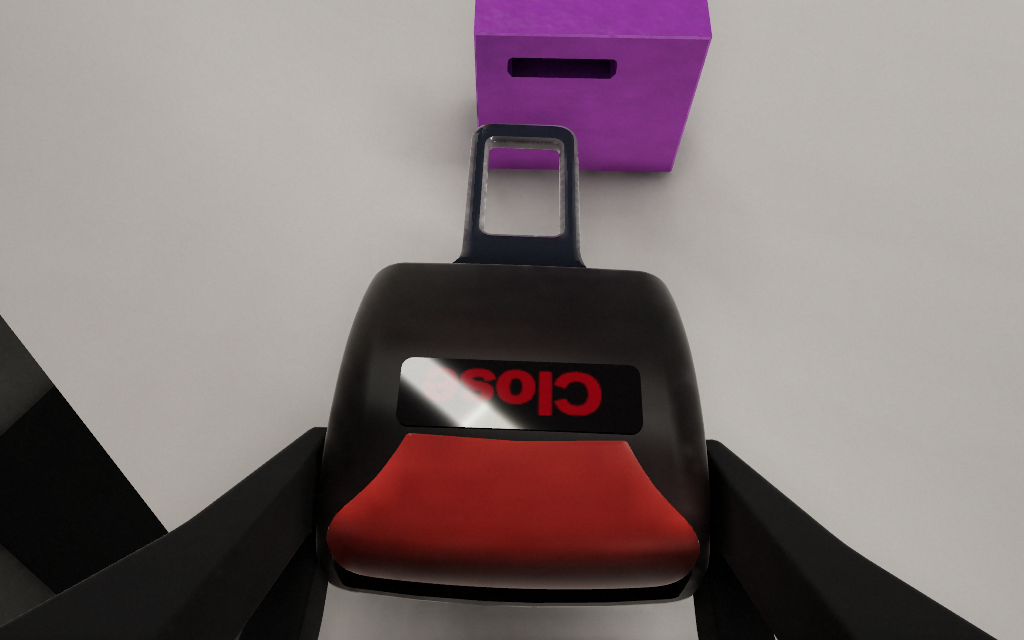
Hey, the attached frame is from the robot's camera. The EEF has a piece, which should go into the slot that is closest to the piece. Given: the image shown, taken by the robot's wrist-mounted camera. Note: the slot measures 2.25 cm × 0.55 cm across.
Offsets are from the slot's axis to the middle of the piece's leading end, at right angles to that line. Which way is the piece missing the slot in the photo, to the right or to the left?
It's missing it to the left.

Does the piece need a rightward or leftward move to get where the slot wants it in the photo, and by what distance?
Rightward, 7.4 mm

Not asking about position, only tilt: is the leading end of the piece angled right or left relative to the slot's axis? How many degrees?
1° right

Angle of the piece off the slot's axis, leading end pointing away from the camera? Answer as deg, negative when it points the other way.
9

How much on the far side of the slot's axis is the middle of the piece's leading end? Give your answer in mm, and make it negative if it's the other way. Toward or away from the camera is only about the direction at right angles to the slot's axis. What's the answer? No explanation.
-4.6

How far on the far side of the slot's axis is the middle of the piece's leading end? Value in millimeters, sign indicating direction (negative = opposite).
-4.6
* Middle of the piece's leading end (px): (525, 128)
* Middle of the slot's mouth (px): (562, 68)
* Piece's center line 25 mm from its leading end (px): (522, 225)
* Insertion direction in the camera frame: [0.01, -0.89, 0.45]
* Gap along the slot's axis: 19.5 mm
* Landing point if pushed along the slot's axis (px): (525, 52)
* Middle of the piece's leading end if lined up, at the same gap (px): (563, 143)
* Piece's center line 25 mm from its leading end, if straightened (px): (524, 239)
